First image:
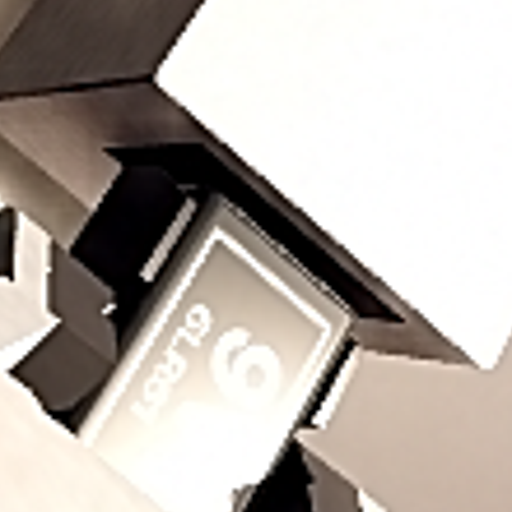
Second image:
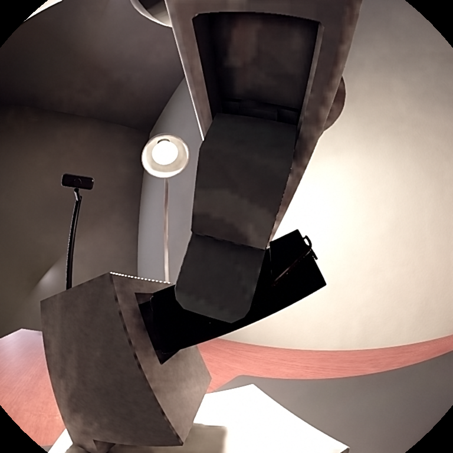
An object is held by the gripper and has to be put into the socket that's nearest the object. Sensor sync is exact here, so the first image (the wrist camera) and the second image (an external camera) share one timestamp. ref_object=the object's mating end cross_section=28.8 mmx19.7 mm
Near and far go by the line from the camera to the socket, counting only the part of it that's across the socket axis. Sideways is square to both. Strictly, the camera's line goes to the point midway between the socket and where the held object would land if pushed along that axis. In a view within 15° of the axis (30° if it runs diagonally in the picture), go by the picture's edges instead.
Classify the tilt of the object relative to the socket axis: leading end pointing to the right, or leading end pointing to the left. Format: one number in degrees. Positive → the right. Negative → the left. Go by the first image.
-0.6
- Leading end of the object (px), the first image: (248, 239)
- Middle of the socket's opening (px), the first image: (250, 233)
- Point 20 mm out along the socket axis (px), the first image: (159, 380)
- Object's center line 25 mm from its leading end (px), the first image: (136, 426)
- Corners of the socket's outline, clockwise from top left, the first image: (101, 148), (200, 143), (408, 323), (293, 310)
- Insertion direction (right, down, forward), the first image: [0.53, -0.74, 0.42]
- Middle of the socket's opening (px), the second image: (166, 322)
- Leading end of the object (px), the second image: (168, 322)
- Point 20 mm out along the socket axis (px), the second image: (214, 306)
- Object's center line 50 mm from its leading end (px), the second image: (290, 271)
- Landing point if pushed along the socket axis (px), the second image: (167, 323)
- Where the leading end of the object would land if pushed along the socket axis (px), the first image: (251, 235)
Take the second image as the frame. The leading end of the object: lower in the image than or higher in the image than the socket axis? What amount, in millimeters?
Lower, 0.3 mm
